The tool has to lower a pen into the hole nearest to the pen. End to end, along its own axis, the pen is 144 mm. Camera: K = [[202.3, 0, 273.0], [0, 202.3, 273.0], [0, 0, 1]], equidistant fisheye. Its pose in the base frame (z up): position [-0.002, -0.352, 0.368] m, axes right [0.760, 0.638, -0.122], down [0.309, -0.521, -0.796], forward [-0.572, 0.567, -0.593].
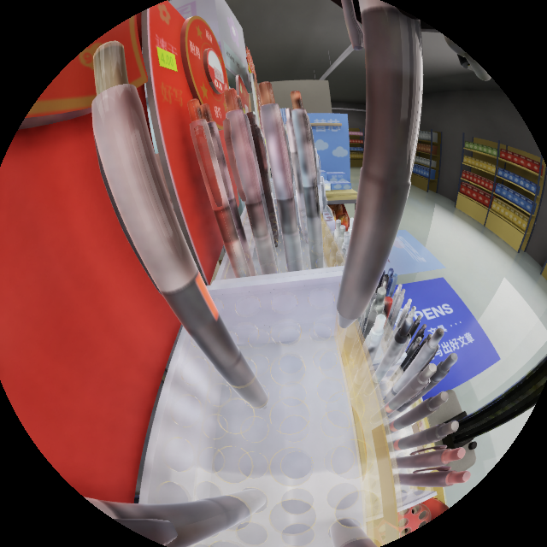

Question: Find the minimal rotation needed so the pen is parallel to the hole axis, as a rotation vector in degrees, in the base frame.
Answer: [-7, -8, 0]

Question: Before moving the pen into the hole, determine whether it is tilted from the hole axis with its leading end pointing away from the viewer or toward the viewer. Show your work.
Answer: If it were straight, the pen would be seen about 39° from end-on
It's seen about 30° from end-on
Its rear end leans 39 - 30 = 9° toward the viewer, so its leading end points away from the viewer
Answer: Away

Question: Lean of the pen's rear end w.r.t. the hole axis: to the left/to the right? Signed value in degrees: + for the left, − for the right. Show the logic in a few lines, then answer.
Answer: Leading end at (343, 325)
50 mm back along its center line: (379, 209)
If it were straight, that would be at (359, 194)
The difference has a component of 17.5 px to the right
At about 4.18 px/mm, that's 17.5 / 4.18 = 4.2 mm
Its rear end leans asin(4.2 / 50) = 5° that way, so its leading end points to the left
Answer: -5

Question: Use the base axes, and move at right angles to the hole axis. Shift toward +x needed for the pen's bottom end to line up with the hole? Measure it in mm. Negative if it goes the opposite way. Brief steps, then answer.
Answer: Move to the right ≈ -5.9 mm, along [0.94, 0.35, 0.00]
Move away from the viewer ≈ 0.7 mm, along [-0.35, 0.94, 0.00]
x: -5.9 × 0.94 + 0.7 × -0.35 = -5.8 mm
Answer: -5.8

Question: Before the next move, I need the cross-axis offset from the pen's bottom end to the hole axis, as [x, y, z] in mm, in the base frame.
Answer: [-5.7, -1.5, 0.0]

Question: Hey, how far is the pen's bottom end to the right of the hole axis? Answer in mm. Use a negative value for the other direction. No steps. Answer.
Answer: 5.9

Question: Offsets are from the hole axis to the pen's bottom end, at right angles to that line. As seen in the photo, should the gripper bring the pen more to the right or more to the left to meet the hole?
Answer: It should bring it more to the left.
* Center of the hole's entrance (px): (328, 325)
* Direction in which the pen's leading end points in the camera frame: [0.09, 0.68, 0.73]
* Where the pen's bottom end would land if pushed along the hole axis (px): (342, 328)
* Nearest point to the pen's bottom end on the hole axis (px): (329, 321)
